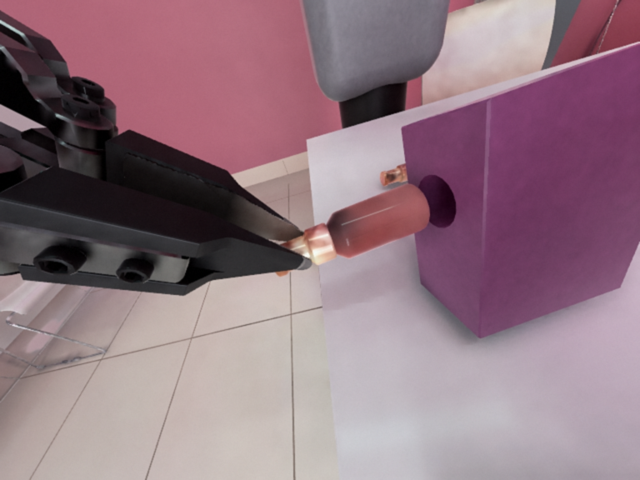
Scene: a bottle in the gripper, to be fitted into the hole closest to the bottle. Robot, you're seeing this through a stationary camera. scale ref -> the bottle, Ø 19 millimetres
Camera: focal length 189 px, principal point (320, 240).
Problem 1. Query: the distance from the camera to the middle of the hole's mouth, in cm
8.3 cm
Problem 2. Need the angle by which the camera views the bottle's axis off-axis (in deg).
61.3°
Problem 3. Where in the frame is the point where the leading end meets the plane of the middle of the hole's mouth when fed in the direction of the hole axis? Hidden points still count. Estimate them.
(428, 201)
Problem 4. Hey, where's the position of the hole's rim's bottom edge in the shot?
(444, 228)
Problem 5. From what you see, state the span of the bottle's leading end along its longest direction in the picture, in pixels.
48 px
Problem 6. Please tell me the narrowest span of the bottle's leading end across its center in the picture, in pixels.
26 px
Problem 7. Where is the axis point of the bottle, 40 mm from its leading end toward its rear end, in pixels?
(319, 243)
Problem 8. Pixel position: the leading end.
(415, 205)
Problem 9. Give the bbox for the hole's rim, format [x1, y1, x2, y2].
[417, 174, 456, 227]
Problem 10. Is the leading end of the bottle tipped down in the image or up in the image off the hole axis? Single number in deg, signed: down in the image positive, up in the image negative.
-1.4
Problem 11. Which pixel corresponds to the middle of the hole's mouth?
(434, 202)
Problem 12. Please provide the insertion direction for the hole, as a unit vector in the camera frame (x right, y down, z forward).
[0.94, -0.34, 0.00]
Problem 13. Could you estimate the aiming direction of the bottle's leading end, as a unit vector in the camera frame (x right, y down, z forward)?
[0.93, -0.36, 0.01]
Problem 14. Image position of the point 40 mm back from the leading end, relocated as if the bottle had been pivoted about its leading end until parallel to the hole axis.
(318, 241)
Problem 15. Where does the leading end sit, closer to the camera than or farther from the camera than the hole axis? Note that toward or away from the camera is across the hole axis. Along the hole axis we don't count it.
Farther
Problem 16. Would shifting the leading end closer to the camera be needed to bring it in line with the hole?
Yes
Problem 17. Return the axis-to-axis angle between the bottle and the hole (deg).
1.5°
